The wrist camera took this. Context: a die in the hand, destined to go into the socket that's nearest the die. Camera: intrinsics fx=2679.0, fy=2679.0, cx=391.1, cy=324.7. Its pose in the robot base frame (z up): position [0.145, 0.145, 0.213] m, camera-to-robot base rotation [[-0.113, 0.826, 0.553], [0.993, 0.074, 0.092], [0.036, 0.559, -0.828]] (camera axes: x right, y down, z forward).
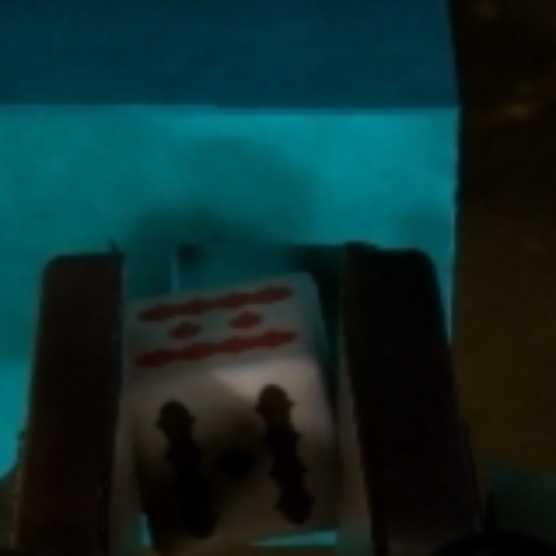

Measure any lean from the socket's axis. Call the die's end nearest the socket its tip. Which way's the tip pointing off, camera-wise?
Away from the camera.
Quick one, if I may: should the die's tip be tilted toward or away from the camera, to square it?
Toward
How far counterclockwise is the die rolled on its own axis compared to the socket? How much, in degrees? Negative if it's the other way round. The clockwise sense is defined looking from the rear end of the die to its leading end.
10
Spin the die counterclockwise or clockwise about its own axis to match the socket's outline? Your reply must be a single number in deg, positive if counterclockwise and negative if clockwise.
-10
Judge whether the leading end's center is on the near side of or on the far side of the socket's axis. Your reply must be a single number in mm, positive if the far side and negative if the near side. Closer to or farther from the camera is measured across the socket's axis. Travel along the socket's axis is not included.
-2.2
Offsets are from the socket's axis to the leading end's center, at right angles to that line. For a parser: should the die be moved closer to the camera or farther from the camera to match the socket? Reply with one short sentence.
It should be moved farther from the camera.
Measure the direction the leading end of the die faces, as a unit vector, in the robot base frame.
[0.11, -0.01, -0.99]
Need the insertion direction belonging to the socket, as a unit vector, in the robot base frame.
[0.00, 0.00, -1.00]
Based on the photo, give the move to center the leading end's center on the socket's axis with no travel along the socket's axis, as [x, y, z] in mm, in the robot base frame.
[1.9, 3.9, 0.0]
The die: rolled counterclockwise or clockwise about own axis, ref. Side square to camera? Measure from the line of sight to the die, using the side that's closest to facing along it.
counterclockwise
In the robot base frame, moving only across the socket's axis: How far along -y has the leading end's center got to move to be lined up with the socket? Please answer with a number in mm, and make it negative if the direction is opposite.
-3.9
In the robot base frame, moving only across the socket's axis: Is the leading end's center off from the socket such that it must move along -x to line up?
no
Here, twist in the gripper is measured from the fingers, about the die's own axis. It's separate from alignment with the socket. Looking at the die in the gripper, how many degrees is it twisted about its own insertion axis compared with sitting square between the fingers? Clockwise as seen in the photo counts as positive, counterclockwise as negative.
-9°
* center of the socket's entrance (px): (279, 331)
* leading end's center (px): (233, 365)
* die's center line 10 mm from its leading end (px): (234, 427)
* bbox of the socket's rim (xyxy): [170, 243, 386, 417]
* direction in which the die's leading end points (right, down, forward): [-0.06, -0.47, 0.88]
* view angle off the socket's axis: 34°
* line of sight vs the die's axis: 29°
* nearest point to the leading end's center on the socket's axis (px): (279, 388)
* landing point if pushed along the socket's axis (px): (235, 309)
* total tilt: 6°
